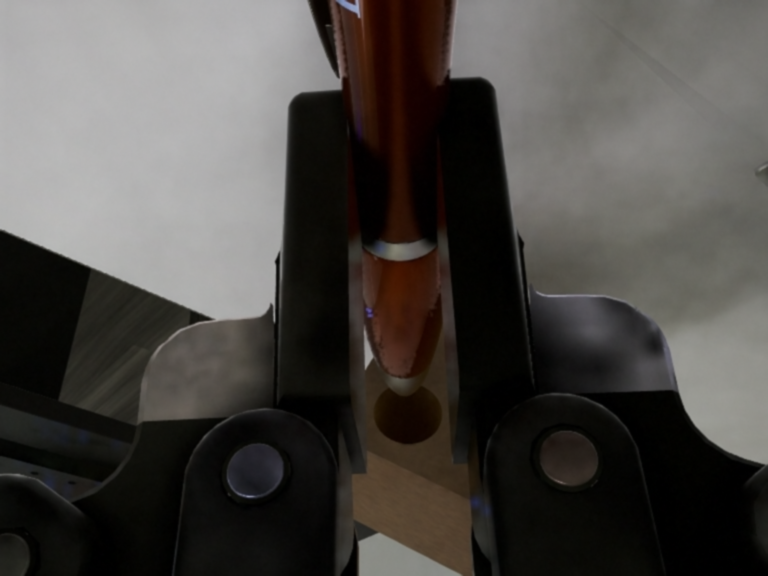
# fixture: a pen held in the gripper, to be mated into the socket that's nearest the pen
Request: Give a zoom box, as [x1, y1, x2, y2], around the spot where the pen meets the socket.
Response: [250, 226, 600, 576]
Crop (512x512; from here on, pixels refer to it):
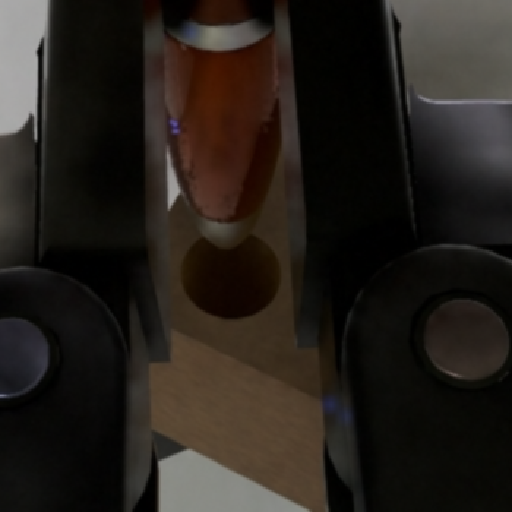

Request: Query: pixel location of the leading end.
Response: (226, 235)

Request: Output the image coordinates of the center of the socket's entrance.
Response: (230, 273)

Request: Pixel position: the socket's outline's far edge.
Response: (231, 229)

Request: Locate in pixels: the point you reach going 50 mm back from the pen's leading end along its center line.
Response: (217, 14)

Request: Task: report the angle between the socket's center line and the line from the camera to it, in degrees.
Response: 28 degrees

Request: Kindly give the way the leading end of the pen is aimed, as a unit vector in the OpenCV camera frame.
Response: [0.04, 0.51, 0.86]

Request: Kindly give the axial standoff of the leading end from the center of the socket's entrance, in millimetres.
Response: 17.2 mm

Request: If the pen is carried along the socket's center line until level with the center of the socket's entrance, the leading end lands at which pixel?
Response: (225, 298)

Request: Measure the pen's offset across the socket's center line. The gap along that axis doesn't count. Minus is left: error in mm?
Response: -0.7 mm

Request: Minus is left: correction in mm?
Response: 0.7 mm

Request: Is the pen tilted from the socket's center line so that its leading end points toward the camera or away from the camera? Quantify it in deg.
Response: away, 7 degrees

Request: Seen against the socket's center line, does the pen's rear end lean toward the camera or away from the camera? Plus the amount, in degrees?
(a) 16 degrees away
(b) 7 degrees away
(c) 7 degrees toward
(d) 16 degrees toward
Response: c

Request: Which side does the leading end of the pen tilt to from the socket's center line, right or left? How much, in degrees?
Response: right, 1 degree

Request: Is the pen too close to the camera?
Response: Yes.

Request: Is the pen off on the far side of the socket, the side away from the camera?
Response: No
